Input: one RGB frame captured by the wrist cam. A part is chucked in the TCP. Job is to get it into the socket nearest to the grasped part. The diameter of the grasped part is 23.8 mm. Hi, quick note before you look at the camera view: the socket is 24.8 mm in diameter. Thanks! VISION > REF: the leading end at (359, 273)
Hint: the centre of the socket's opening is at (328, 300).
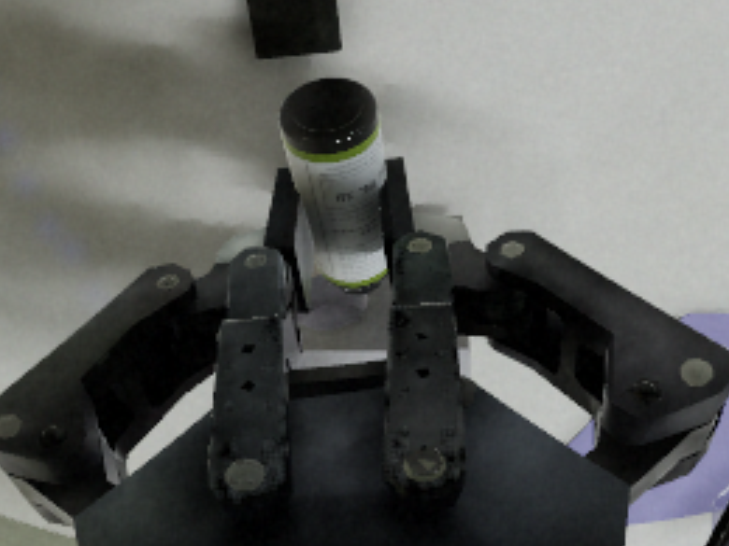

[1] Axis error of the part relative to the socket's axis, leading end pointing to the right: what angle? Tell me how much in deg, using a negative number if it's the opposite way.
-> 2
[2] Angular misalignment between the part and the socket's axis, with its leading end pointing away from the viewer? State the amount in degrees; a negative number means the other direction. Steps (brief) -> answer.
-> Leading end at (359, 273)
50 mm back along its center line: (337, 164)
If it were straight, that would be at (338, 142)
The difference has a component of 18.9 px toward the viewer
At about 2.2 px/mm, that's 18.9 / 2.2 = 8.6 mm
Its back end leans asin(8.6 / 50) = 10° that way, so its leading end points away from the viewer
Answer: 10
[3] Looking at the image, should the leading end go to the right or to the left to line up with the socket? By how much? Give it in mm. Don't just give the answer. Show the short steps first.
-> Leading end at (359, 273), socket at (328, 300)
Gap along the axis ≈ 9.6 mm
Pushed straight in, it lands at (362, 293)
Its miss has a component of 34.8 px to the right
Scale that way ≈ 3.19 px/mm
Offset = 34.8 / 3.19 = 10.9 mm
Answer: 10.9 mm left
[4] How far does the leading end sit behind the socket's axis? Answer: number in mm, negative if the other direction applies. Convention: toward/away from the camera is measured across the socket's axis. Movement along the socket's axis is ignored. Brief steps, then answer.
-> Leading end at (359, 273), socket at (328, 300)
Gap along the axis ≈ 9.6 mm
Pushed straight in, it lands at (362, 293)
Its miss has a component of 0.6 px away from the viewer
Scale that way ≈ 2.27 px/mm
Offset = 0.6 / 2.27 = 0.3 mm
Answer: 0.3
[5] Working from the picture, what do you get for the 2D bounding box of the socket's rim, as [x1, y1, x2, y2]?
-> [289, 273, 367, 330]
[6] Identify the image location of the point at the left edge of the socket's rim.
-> (289, 306)
